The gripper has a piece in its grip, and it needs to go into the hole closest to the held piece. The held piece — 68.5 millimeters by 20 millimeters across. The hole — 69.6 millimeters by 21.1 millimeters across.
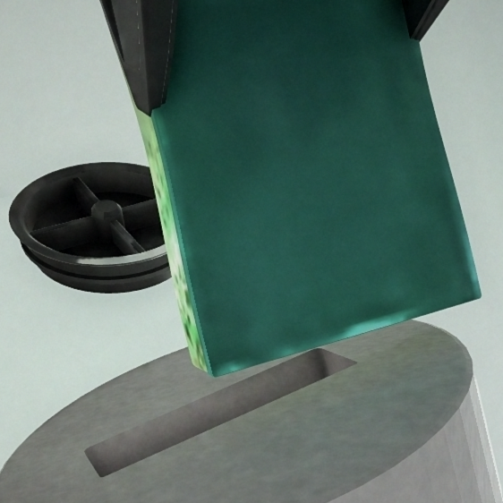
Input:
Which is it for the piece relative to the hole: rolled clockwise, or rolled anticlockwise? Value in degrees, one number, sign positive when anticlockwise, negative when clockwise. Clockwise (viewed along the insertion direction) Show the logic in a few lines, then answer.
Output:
Across its leading end, its midline runs from (202, 374) to (460, 297)
Matched to the hole, that would run from (205, 375) to (454, 296)
So it's rolled about 4° clockwise
So: -4
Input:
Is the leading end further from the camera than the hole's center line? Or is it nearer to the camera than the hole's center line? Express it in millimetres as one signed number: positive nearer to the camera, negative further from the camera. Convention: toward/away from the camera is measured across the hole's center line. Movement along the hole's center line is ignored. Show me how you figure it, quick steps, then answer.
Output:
Leading end at (335, 334), hole at (218, 406)
Gap along the axis ≈ 9.6 mm
Pushed straight in, it lands at (345, 370)
Its miss has a component of 0.2 px nearer to the camera
Scale that way ≈ 1.49 px/mm
Offset = 0.2 / 1.49 = 0.1 mm
So: 0.1
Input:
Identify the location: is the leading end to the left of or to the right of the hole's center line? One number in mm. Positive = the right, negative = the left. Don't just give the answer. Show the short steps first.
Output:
Leading end at (335, 334), hole at (218, 406)
Gap along the axis ≈ 9.6 mm
Pushed straight in, it lands at (345, 370)
Its miss has a component of 131.3 px to the right
Scale that way ≈ 4.07 px/mm
Offset = 131.3 / 4.07 = 32.3 mm
So: 32.3
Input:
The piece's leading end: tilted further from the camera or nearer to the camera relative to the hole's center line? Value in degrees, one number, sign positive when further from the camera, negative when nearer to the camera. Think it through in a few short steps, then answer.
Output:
If it were straight, the piece would be seen about 71° from end-on
It's seen about 80° from end-on
Its back end leans 80 - 71 = 9° further from the camera, so its leading end points nearer to the camera
So: -9
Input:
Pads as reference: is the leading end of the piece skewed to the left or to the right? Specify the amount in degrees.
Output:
0°
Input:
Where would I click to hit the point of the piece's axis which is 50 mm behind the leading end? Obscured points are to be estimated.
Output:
(286, 129)
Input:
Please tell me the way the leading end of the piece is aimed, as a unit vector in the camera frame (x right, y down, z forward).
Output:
[0.26, 0.96, 0.13]
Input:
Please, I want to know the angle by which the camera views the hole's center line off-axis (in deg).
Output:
69°
